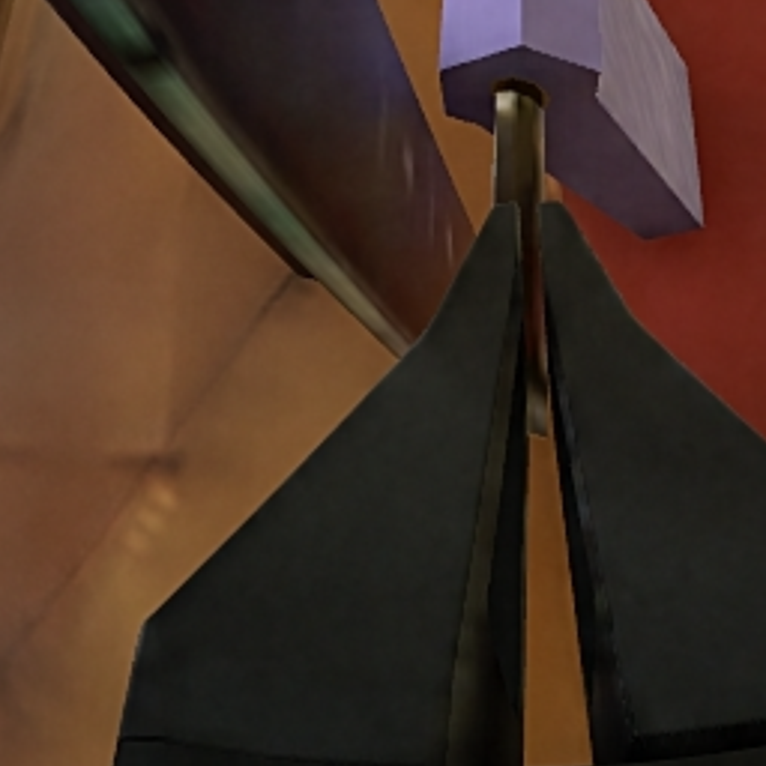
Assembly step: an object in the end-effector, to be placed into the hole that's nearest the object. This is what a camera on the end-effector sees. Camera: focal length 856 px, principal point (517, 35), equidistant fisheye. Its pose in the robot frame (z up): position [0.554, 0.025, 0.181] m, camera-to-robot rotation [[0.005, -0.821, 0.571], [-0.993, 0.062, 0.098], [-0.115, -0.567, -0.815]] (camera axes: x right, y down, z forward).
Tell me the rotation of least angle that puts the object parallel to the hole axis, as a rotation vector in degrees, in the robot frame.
[0, -2, 0]
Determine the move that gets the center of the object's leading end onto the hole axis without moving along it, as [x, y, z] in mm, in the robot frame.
[0.0, 0.2, -2.1]
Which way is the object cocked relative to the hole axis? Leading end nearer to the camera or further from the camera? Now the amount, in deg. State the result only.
2° further
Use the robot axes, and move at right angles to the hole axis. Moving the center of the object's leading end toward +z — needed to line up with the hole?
no
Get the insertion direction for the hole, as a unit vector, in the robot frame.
[1.00, 0.00, 0.00]
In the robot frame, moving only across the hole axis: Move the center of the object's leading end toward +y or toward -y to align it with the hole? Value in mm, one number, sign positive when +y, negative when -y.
0.2
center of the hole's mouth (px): (519, 94)
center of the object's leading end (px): (519, 103)
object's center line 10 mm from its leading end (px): (519, 161)
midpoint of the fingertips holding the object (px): (530, 236)
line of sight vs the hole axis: 59°
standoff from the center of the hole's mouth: 2.8 mm
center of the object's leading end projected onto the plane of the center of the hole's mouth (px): (519, 87)
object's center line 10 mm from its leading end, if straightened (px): (518, 162)
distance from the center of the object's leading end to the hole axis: 2.1 mm
